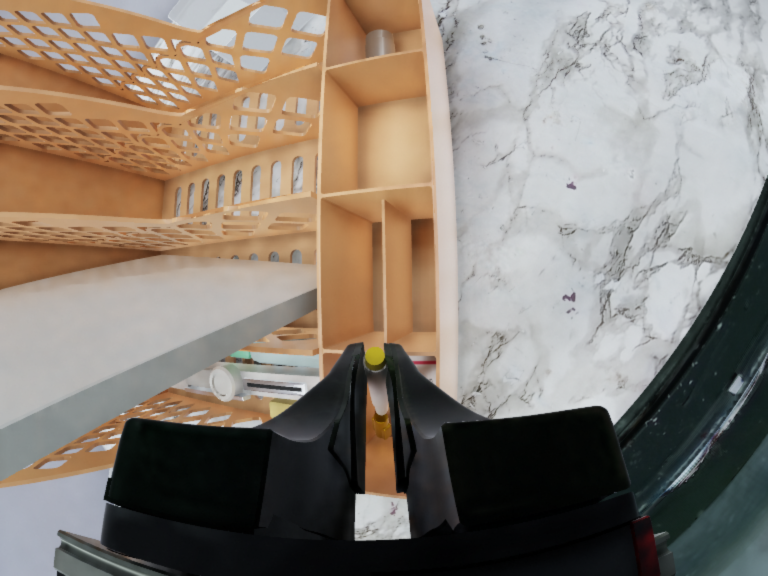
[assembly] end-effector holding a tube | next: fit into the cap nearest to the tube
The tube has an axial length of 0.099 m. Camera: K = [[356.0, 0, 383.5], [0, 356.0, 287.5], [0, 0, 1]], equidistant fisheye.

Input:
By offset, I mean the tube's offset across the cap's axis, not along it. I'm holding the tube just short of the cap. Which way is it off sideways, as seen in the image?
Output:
Right.

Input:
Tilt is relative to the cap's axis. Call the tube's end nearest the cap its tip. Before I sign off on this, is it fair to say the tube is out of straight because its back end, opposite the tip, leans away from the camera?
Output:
No

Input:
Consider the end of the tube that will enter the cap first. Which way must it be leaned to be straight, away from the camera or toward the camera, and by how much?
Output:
Toward the camera, 14°

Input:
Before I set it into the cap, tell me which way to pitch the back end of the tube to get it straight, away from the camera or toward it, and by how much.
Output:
Away from the camera by 14°

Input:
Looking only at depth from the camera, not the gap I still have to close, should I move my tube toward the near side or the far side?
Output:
Toward the far side.

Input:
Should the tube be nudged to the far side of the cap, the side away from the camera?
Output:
Yes
